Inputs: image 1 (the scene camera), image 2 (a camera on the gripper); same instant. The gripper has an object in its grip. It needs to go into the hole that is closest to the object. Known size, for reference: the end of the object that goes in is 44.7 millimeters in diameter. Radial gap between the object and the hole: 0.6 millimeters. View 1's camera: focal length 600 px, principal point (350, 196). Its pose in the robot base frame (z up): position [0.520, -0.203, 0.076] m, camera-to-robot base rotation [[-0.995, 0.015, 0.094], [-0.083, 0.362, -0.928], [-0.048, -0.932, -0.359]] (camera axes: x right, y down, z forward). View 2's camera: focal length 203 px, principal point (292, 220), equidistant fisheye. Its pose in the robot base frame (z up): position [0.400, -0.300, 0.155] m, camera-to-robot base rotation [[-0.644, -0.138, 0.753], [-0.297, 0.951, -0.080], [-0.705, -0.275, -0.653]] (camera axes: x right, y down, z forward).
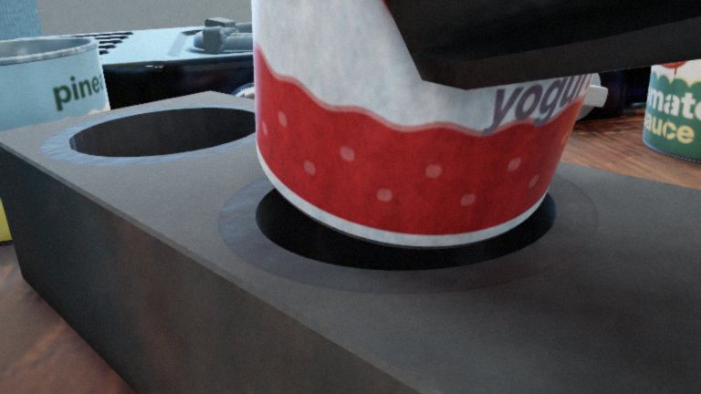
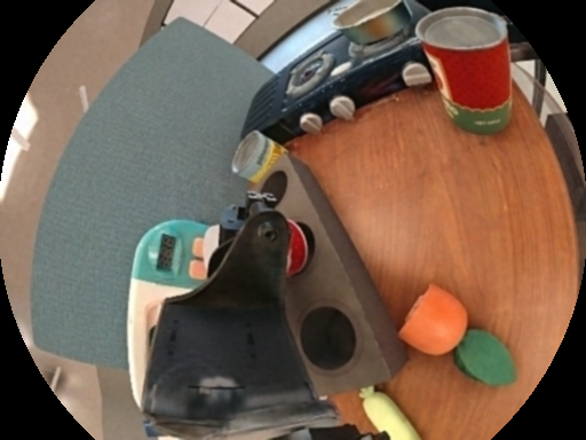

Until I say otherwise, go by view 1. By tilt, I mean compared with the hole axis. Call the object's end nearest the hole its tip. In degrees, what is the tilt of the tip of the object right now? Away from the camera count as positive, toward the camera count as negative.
+19.3°

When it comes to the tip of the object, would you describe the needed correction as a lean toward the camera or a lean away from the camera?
Toward

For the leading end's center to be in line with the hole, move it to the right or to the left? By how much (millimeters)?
Left, 0.1 mm

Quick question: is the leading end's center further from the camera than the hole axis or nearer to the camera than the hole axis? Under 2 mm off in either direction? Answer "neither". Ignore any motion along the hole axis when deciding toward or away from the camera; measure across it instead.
neither

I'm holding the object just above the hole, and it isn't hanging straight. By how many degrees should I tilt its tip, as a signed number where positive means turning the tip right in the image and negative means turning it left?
8.9°

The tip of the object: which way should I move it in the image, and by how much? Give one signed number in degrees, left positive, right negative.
-8.9°
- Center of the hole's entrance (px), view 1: (402, 201)
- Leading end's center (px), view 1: (402, 148)
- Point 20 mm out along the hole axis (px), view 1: (400, 73)
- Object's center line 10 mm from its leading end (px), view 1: (412, 91)
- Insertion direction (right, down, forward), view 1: [0.05, 0.93, 0.36]
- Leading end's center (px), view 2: (285, 246)
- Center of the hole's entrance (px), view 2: (293, 249)
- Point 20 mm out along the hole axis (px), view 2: (274, 244)
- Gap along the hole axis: 8.4 mm
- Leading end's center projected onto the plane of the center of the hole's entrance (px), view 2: (293, 248)
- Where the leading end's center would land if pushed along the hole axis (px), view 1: (403, 199)

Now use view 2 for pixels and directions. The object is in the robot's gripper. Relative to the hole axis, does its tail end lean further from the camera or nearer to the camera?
Nearer

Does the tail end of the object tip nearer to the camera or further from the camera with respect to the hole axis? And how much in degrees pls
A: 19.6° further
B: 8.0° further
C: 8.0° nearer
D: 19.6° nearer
C
